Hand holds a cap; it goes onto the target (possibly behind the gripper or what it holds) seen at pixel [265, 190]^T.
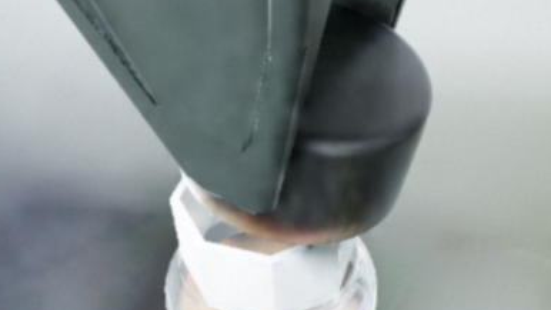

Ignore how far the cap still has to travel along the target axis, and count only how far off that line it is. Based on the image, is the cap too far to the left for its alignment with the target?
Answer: No

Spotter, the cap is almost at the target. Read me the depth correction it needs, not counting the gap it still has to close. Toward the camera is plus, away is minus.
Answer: +2 mm

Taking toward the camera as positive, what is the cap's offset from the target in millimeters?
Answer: -2 mm

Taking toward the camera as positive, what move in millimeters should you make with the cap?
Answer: 2 mm

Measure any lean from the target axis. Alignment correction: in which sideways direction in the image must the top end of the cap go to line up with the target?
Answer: Left
